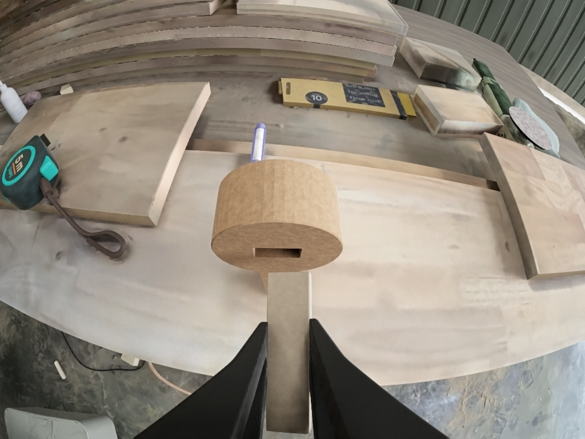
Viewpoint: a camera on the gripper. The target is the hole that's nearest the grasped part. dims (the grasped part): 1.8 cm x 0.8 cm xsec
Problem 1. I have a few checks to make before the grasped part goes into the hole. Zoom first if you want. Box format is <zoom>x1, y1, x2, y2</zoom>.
<zoom>150, 189, 400, 439</zoom>
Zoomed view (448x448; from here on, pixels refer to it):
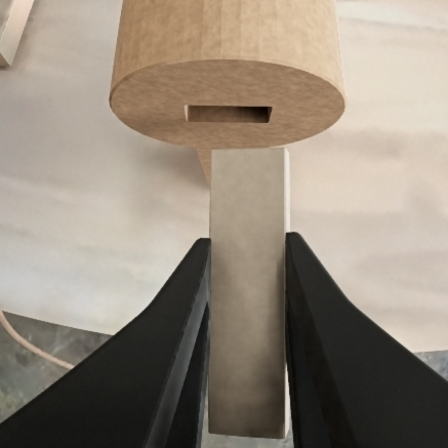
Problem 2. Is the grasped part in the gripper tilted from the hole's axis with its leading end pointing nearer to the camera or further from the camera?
nearer
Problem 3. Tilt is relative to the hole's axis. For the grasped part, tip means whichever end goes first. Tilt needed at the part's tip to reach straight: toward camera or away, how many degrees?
Away, 7°
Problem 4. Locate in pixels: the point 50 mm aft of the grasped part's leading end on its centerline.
[249, 356]
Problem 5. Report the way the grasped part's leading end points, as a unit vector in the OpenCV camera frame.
[0.00, -0.93, 0.37]
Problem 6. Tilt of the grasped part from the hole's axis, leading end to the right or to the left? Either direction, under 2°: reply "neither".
neither
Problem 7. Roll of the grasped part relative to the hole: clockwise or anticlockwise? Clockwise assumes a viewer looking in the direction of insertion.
anticlockwise
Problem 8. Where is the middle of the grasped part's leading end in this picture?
[250, 150]
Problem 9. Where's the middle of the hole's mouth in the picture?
[227, 114]
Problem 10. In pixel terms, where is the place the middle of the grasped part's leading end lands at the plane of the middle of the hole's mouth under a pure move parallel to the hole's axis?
[250, 117]
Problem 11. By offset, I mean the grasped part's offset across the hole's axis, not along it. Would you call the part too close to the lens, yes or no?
No
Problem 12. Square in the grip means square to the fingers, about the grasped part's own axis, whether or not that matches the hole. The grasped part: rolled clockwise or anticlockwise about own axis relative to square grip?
anticlockwise
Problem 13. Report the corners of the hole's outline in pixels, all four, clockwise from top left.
[183, 104], [272, 106], [268, 123], [186, 121]
